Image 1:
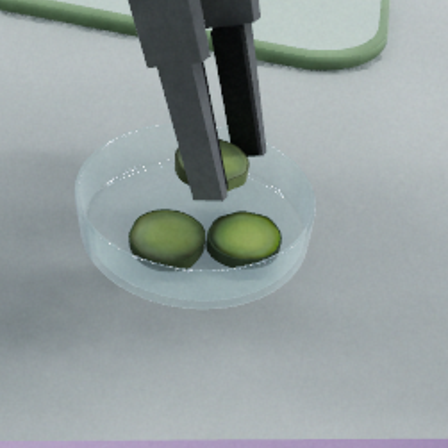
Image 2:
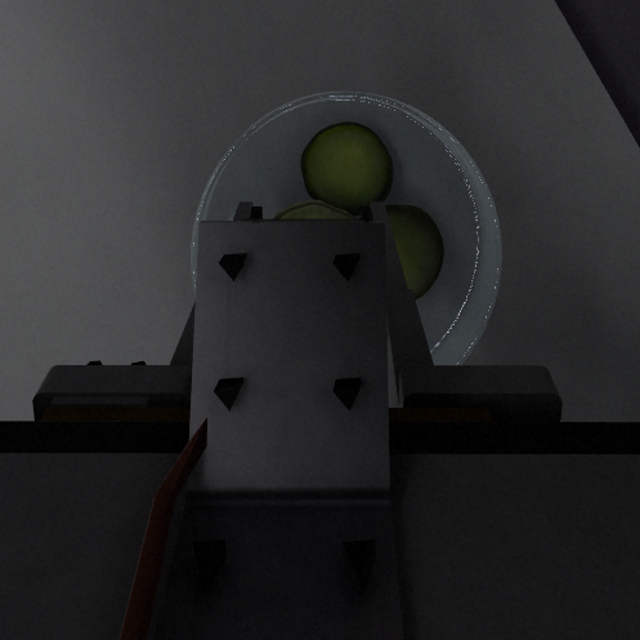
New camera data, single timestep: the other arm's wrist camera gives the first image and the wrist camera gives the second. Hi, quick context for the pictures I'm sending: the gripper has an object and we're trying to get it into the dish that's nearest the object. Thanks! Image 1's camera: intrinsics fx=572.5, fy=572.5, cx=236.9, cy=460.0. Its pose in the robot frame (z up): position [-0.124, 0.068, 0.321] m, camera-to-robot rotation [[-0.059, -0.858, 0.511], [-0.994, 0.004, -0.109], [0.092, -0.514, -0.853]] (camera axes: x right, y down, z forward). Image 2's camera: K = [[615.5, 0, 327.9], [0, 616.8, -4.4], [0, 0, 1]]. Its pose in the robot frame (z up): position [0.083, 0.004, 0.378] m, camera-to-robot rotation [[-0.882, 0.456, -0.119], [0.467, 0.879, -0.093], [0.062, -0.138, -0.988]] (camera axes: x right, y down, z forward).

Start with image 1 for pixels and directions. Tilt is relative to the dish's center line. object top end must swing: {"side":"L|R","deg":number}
{"side":"L","deg":3}
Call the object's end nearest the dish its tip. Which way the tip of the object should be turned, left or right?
It should be turned to the right.
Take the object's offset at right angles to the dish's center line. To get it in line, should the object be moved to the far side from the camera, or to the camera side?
To the camera side, 10 mm.
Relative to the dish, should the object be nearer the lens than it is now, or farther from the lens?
Nearer
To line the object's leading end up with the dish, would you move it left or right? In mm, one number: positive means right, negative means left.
-6
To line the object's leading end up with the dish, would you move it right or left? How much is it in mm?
6 mm left
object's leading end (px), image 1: (212, 170)
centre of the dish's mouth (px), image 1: (197, 189)
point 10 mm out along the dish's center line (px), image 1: (198, 166)
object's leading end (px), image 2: (311, 249)
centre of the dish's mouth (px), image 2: (348, 250)
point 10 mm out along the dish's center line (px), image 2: (351, 259)
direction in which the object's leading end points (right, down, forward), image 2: [0.00, 0.16, 0.99]
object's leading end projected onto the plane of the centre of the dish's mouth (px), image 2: (311, 247)
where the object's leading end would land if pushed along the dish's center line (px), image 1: (212, 175)
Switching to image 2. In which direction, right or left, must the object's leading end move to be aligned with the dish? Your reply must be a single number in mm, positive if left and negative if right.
-12
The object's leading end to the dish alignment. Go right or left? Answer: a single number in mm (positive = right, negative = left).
12
